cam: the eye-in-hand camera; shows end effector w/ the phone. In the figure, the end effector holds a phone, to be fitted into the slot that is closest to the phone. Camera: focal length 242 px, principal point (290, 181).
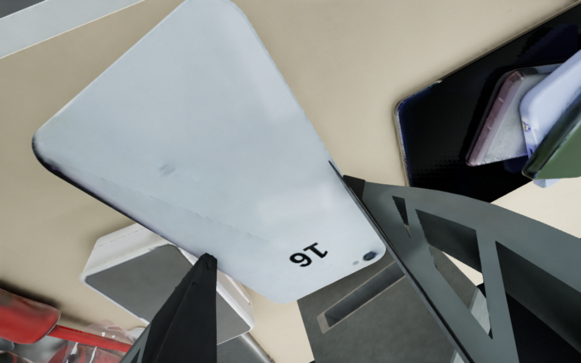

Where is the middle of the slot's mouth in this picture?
(366, 292)
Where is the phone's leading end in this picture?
(330, 275)
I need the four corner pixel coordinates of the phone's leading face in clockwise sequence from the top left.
(285, 289), (374, 245), (382, 259), (288, 304)
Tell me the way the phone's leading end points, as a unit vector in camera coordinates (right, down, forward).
[0.51, 0.62, 0.59]
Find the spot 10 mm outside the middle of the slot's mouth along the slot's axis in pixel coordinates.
(357, 287)
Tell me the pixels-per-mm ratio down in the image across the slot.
1.8
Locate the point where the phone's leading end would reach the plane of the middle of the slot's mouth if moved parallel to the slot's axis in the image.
(364, 295)
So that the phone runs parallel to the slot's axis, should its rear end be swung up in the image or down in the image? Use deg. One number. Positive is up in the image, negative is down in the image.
-7
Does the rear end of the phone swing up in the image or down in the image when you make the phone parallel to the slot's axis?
Down
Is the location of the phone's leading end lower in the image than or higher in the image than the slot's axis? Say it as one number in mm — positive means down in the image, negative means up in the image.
2
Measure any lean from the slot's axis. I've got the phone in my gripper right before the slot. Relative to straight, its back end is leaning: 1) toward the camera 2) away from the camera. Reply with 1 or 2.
1
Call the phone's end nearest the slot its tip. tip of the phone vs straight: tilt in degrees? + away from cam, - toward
+5°
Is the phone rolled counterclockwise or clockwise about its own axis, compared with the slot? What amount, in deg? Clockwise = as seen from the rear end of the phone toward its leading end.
Clockwise, 6°
